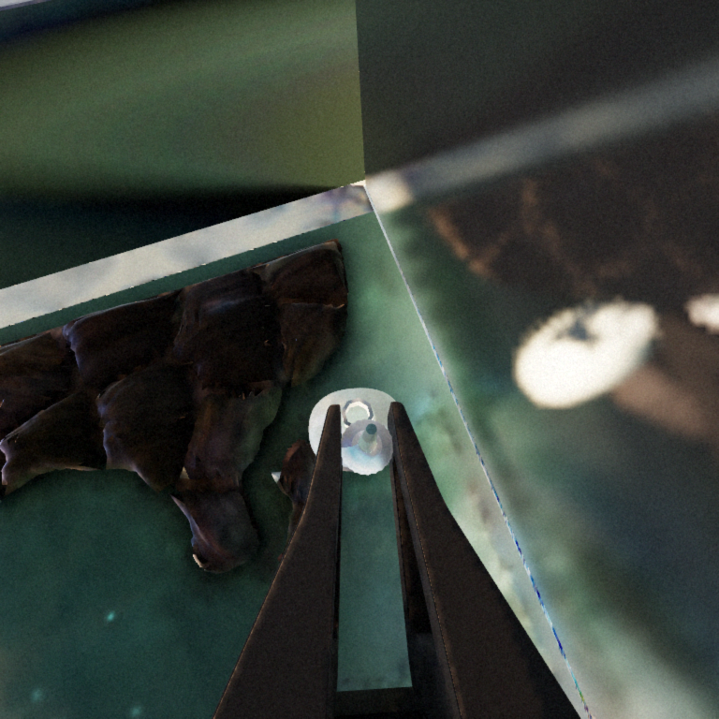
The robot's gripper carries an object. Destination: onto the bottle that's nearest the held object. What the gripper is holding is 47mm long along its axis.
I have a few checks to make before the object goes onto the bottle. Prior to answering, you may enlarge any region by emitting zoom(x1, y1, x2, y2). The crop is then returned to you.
zoom(280, 330, 490, 540)
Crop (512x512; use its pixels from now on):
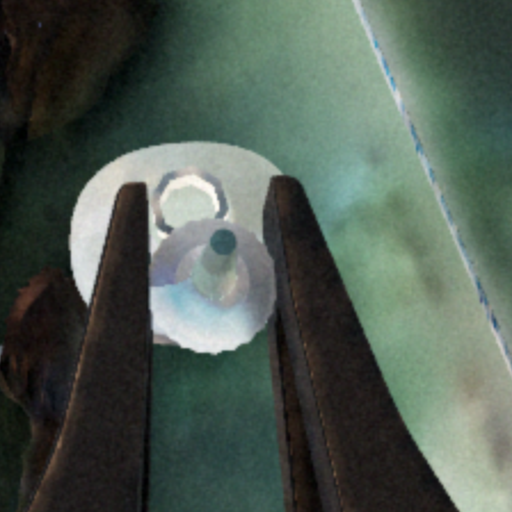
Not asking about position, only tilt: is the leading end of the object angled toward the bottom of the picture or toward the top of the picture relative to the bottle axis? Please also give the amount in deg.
0°
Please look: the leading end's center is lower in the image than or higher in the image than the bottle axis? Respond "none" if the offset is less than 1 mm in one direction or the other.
Lower
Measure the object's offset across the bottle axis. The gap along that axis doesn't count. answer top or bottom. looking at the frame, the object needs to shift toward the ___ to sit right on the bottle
top
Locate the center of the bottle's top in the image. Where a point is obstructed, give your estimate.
[189, 204]
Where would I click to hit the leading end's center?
[209, 289]
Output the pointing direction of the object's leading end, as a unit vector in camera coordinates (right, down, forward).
[-0.01, 0.32, 0.95]
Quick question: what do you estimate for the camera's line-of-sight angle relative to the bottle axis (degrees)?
10
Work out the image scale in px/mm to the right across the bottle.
6.4
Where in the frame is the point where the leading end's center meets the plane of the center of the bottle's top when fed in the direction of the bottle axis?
[206, 300]
